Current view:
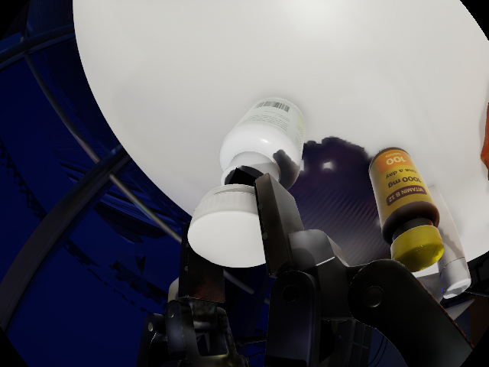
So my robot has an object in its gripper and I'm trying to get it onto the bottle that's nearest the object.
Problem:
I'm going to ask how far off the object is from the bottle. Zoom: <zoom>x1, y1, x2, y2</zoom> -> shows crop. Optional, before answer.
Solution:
<zoom>180, 130, 330, 280</zoom>
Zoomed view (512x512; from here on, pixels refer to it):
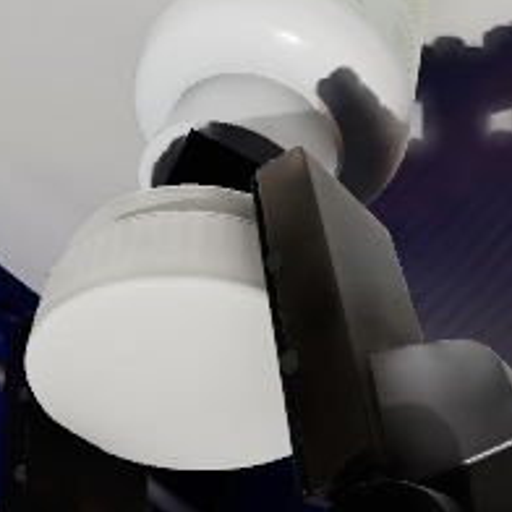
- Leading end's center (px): (196, 291)
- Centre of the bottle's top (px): (226, 199)
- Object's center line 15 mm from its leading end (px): (189, 382)
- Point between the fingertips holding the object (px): (186, 274)
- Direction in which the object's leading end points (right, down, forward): [0.03, -0.61, 0.79]
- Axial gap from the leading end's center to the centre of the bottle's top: 25.2 mm
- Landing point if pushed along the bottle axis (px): (249, 174)

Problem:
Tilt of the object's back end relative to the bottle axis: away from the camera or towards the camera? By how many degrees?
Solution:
Towards, 9 degrees

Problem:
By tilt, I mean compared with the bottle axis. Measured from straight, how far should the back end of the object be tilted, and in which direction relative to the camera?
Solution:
9°, away from the camera

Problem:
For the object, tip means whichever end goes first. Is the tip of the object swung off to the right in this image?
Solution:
No.

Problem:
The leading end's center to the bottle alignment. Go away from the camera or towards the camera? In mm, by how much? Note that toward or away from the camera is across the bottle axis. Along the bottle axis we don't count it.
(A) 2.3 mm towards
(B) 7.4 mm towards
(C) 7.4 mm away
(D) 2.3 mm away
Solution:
C

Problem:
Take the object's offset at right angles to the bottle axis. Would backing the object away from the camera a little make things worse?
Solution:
No
